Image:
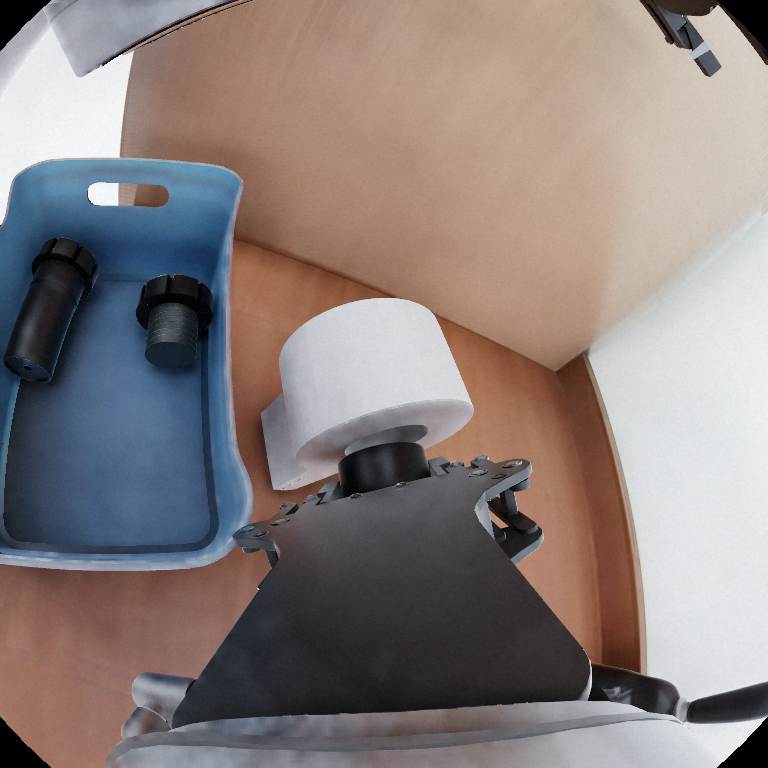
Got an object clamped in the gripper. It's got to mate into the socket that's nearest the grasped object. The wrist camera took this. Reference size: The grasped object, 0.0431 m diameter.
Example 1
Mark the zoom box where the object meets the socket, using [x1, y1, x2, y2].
[290, 360, 460, 530]
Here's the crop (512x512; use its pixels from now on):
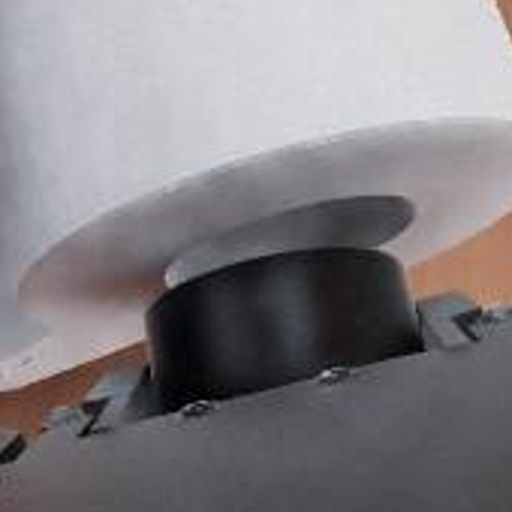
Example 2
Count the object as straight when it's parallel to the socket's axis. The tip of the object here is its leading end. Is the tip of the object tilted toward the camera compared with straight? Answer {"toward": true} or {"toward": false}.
{"toward": false}
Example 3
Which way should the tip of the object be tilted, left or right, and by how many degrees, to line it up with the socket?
Left, 4 degrees
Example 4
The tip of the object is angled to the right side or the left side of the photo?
It is angled to the right side.
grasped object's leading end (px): (274, 296)
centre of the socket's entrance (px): (292, 249)
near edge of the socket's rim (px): (283, 211)
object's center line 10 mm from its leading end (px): (286, 354)
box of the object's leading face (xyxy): [142, 244, 403, 338]
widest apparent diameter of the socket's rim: 262 px
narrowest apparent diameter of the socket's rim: 70 px
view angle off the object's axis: 73 degrees
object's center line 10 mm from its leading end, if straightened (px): (290, 354)
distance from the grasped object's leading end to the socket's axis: 0.006 m
